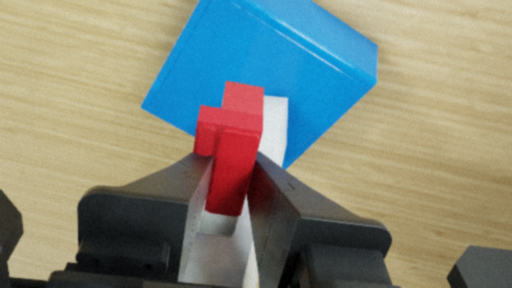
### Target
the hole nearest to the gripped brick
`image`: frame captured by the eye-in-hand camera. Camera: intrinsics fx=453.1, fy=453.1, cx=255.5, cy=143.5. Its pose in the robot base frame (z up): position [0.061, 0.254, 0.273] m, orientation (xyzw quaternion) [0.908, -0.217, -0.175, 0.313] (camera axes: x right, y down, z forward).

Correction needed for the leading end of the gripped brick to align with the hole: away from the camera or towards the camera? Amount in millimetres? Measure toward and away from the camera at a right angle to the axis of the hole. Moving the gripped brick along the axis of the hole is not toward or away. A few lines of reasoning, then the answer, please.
Leading end at (225, 190), hole at (221, 205)
Gap along the axis ≈ 10.5 mm
Pushed straight in, it lands at (226, 206)
Its miss has a component of 1.3 px towards the camera
Scale that way ≈ 1.61 px/mm
Offset = 1.3 / 1.61 = 0.8 mm
=> Away, 0.8 mm
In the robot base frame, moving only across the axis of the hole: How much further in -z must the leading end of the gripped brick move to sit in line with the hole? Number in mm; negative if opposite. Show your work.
Move right ≈ -2.5 mm, along [0.83, -0.47, -0.30]
Move away from the camera ≈ 0.8 mm, along [-0.26, 0.15, -0.95]
z: -2.5 × -0.3 + 0.8 × -0.95 = 0.0 mm
=> 0.0
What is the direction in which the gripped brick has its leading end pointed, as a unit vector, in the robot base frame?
[-0.66, -0.75, 0.04]
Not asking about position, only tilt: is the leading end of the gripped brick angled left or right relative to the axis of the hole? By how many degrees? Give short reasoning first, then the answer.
Leading end at (225, 190)
30 mm back along its center line: (235, 140)
If it were straight, that would be at (220, 139)
The difference has a component of 15.2 px right
At about 2.46 px/mm, that's 15.2 / 2.46 = 6.2 mm
Its rear end leans asin(6.2 / 30) = 12° that way, so its leading end points left
=> Left, 12°
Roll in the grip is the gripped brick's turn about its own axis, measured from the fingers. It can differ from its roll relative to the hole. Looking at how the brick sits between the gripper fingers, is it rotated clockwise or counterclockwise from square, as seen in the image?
Clockwise
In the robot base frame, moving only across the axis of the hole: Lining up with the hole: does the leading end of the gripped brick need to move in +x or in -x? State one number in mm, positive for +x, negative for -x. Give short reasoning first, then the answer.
Move right ≈ -2.5 mm, along [0.83, -0.47, -0.30]
Move away from the camera ≈ 0.8 mm, along [-0.26, 0.15, -0.95]
x: -2.5 × 0.83 + 0.8 × -0.26 = -2.3 mm
=> -2.3
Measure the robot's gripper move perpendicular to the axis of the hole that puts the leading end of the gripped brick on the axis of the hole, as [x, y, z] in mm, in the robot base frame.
[-2.3, 1.3, 0.0]
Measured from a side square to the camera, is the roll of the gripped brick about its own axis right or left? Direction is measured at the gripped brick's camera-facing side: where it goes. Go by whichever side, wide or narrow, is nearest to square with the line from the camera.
Right
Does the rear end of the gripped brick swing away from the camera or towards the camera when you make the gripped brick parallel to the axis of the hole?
Away
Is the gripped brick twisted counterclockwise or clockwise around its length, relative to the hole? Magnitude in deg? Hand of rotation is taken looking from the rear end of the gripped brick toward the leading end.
Counterclockwise, 9°
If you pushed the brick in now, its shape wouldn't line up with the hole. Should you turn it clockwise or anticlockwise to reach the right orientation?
Turn it clockwise.
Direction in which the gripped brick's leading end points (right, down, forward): [-0.19, 0.74, 0.64]
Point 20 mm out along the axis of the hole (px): (217, 174)
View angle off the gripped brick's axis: 43°
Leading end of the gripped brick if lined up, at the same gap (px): (219, 189)
